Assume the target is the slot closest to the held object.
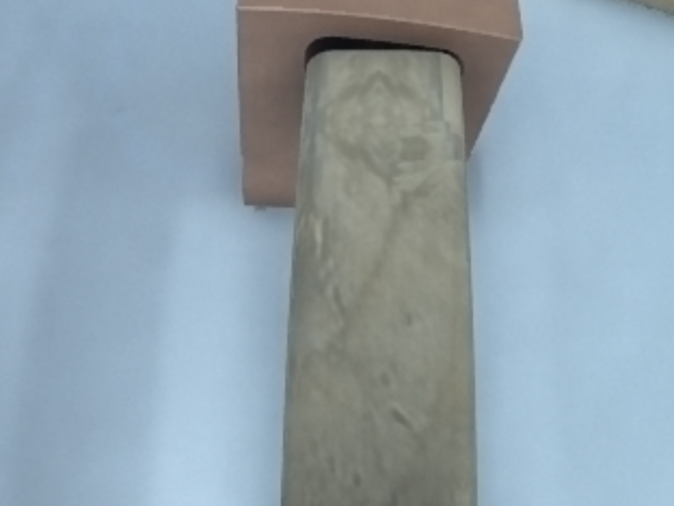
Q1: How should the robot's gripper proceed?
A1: Turn the held object 8° clockwise, as seen from its tail end. Then guide it straight in.
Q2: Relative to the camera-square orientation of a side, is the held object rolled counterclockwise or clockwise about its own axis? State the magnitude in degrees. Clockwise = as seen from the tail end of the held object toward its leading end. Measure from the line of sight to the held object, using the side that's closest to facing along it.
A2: 0°
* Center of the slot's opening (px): (383, 66)
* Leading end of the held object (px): (383, 68)
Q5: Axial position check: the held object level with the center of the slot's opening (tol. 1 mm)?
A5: Yes
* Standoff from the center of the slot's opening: 1 mm
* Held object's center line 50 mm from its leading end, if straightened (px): (373, 331)
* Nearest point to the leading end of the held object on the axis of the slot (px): (383, 69)
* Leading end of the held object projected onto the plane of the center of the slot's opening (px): (383, 65)
